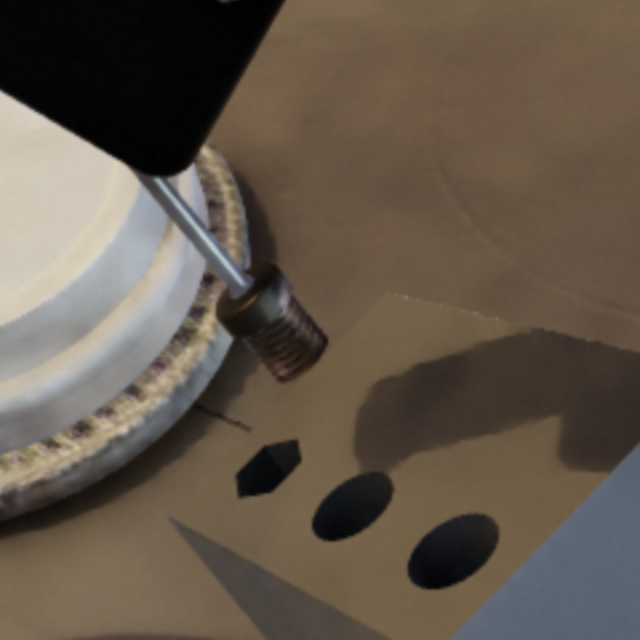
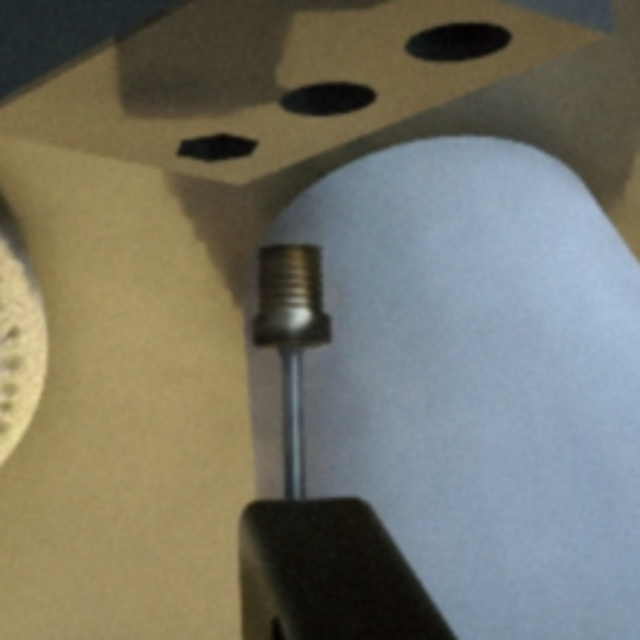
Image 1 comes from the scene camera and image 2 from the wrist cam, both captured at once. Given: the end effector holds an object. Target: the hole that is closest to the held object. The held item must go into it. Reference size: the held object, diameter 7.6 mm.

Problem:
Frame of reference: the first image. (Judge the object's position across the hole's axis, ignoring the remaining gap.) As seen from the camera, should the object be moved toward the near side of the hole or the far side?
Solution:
near
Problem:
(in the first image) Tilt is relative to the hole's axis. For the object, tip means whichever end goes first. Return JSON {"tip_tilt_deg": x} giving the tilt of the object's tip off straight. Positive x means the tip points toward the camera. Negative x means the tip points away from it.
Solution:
{"tip_tilt_deg": 4}
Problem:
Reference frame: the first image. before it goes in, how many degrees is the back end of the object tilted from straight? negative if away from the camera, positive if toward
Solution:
-4°
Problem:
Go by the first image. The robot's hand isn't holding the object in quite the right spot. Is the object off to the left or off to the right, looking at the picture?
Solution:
It's off to the right.
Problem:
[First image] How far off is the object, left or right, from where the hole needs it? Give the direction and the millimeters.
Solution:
4 mm right
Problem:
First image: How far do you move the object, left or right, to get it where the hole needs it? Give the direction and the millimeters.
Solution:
4 mm left
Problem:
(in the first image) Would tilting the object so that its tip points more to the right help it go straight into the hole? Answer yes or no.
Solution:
no
